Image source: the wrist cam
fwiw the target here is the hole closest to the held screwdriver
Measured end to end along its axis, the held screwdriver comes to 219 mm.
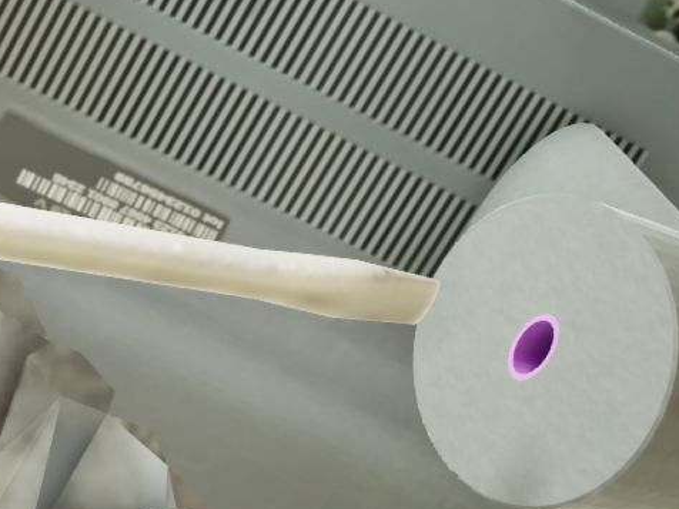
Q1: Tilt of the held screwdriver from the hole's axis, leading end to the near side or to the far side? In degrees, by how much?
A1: 0.6° to the far side
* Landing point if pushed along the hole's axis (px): [550, 337]
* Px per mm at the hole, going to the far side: 5.4
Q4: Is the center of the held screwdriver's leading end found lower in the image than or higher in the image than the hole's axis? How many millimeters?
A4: 2.2 mm higher
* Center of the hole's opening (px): [533, 347]
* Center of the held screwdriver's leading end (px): [426, 302]
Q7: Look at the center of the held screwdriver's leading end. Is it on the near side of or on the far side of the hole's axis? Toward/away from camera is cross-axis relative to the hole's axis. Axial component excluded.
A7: Near side
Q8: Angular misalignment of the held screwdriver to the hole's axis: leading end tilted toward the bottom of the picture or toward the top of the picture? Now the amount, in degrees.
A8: 5.0° up
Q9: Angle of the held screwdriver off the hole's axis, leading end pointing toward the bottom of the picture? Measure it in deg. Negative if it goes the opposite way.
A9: -5.0
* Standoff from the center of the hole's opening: 27.7 mm
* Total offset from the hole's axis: 3.4 mm
